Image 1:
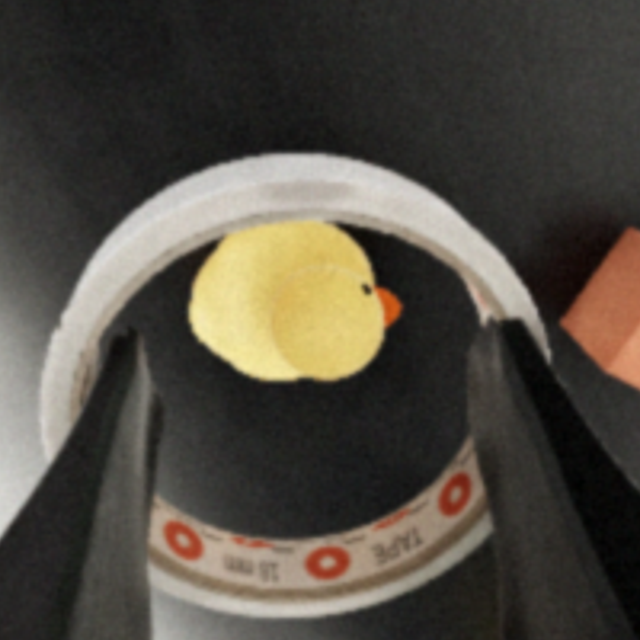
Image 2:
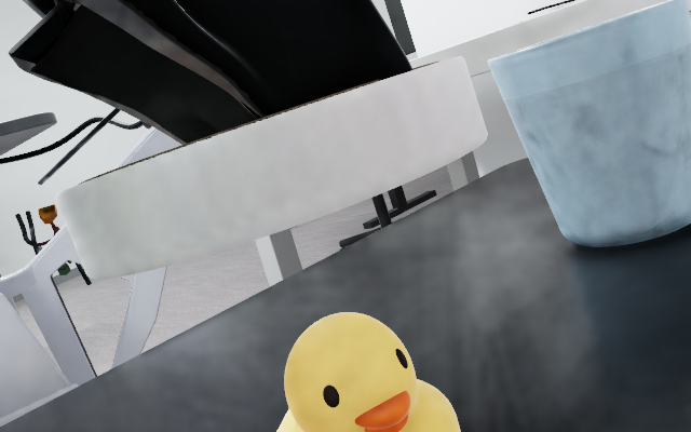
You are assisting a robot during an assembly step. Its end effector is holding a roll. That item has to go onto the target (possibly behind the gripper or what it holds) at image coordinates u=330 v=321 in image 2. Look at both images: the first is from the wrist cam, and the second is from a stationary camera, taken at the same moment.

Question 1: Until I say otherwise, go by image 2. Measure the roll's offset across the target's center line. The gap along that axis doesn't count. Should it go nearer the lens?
Yes
